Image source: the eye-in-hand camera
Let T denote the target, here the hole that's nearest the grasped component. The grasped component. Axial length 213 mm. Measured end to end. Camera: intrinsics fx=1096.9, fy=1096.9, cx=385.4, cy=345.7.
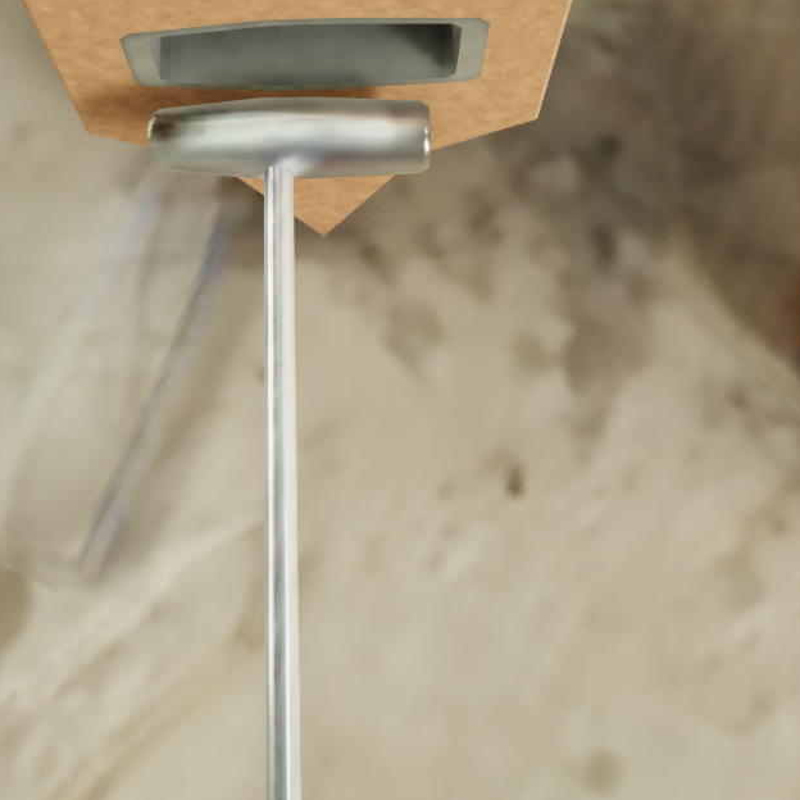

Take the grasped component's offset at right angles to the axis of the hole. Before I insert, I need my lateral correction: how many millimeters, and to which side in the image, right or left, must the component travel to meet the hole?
2.4 mm, right

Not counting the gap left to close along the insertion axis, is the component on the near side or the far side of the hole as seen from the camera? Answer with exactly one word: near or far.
far

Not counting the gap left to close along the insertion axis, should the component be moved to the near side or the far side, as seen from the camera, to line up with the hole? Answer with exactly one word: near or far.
near

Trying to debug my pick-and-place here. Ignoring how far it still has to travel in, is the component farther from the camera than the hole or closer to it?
Farther
